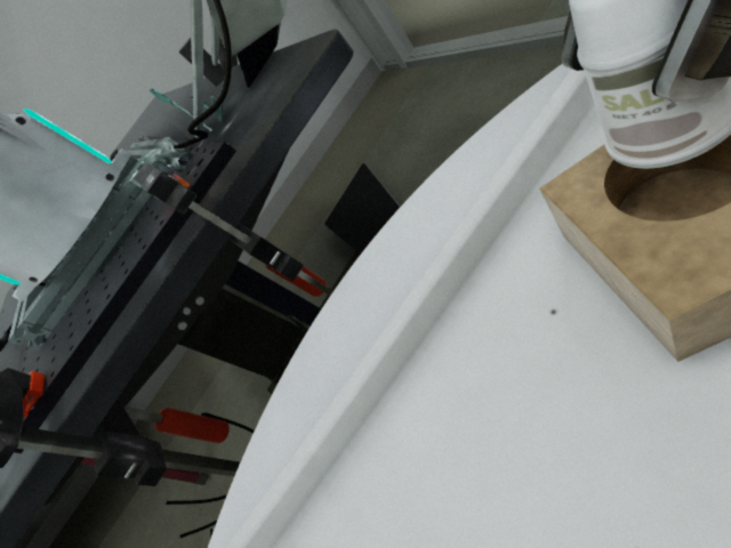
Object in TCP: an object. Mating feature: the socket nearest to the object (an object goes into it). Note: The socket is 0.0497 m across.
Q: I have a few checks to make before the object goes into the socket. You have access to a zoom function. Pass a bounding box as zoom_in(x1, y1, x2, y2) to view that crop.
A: zoom_in(351, 0, 731, 380)
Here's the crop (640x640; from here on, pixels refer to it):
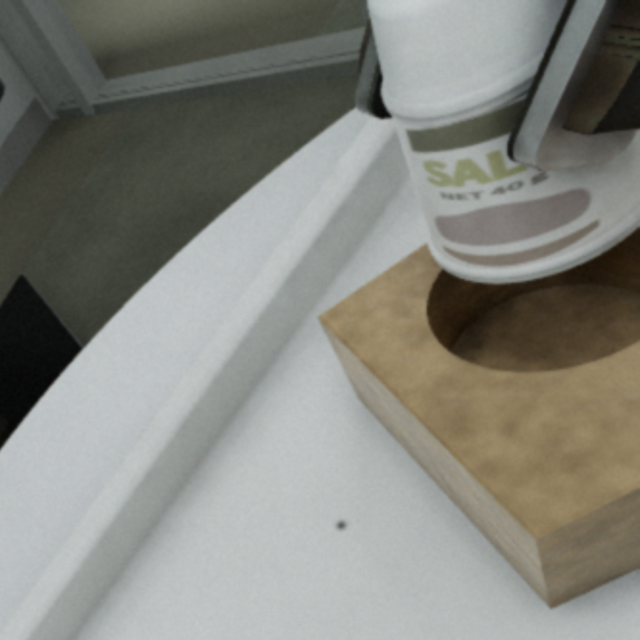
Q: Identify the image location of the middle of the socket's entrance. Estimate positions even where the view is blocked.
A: [545, 286]
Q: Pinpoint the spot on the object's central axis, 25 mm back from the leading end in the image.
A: [512, 126]
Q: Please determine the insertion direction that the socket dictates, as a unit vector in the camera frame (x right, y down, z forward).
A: [0.60, 0.47, 0.65]
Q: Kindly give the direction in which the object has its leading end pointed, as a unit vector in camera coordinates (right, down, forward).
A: [0.68, 0.45, 0.58]
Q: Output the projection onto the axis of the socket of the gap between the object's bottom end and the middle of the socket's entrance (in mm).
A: 12.7 mm
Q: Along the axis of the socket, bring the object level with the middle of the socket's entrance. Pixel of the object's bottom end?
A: [542, 241]
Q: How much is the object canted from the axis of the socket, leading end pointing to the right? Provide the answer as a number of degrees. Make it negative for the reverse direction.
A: 6
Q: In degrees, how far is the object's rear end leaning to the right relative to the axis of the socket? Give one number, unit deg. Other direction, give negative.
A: -6
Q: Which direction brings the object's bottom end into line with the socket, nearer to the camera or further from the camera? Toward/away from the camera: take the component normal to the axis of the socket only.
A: nearer
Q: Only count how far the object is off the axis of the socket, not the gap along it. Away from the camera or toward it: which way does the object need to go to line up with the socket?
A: toward
